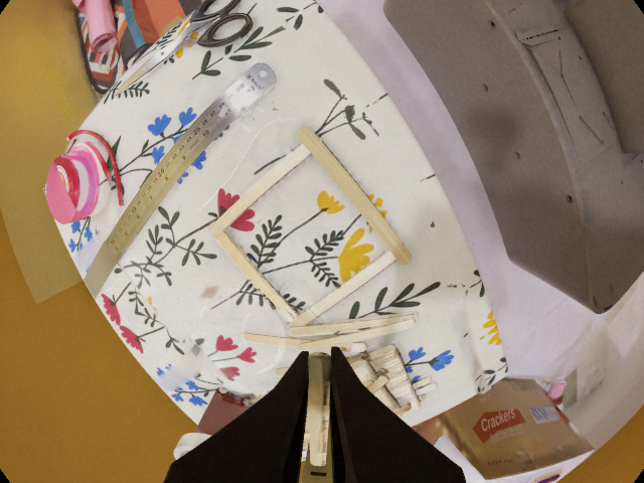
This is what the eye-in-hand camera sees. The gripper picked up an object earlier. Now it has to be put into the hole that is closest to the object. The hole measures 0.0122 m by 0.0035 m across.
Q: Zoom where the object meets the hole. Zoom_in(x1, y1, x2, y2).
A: zoom_in(260, 373, 370, 483)
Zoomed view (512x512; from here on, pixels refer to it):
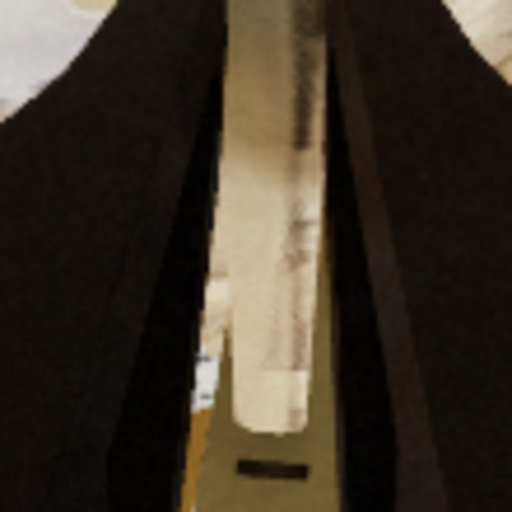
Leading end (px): (270, 428)
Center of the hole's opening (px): (272, 470)
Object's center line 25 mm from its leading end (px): (271, 368)
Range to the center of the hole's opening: 23.3 cm
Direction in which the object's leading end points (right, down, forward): [-0.02, 0.93, 0.37]
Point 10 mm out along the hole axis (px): (271, 443)
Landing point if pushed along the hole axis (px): (272, 484)
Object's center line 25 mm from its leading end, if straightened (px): (267, 346)

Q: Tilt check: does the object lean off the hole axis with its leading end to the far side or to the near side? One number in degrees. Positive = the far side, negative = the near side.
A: +9

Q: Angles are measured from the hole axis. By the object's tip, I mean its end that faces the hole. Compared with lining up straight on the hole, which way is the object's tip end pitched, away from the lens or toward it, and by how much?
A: Away from the lens, 9°
